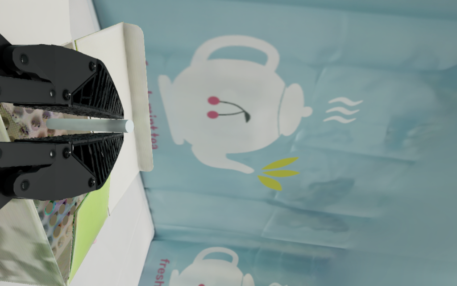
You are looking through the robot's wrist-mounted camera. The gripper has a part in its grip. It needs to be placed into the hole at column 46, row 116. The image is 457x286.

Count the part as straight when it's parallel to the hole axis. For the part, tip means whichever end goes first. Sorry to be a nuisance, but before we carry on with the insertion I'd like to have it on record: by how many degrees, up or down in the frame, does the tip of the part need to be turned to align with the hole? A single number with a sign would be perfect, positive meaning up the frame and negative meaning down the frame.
+3°

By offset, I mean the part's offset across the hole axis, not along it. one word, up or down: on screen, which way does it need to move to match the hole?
up

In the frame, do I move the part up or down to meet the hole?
up

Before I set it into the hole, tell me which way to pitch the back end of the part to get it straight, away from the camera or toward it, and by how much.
Away from the camera by 18°

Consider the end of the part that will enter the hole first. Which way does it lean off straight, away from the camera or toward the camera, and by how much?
Away from the camera, 18°

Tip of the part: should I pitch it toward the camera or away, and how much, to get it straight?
Toward, 18°
